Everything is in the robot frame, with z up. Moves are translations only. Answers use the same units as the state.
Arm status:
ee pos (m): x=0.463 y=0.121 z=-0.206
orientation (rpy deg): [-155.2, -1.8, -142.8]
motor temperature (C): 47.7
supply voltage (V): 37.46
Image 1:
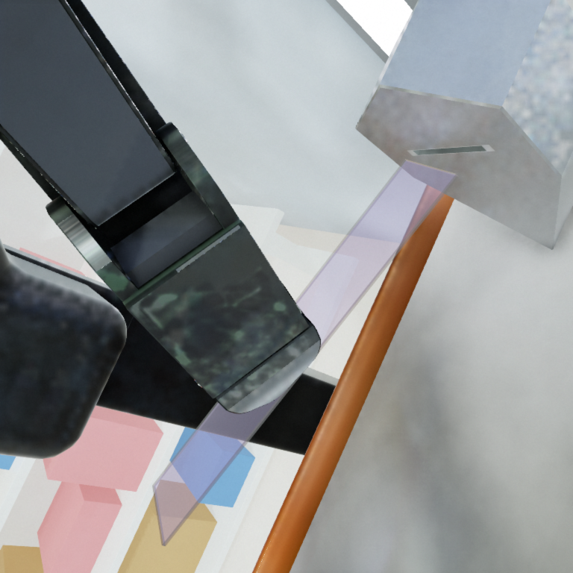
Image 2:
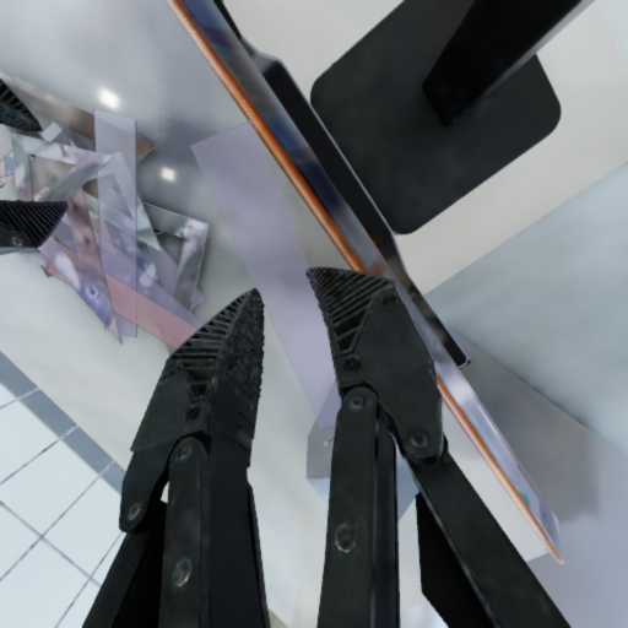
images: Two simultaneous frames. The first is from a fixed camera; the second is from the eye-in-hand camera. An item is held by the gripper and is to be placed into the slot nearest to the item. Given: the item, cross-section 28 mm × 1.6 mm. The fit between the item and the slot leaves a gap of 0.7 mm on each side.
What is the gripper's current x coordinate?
0.463

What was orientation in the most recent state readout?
[-155.2, -1.8, -142.8]
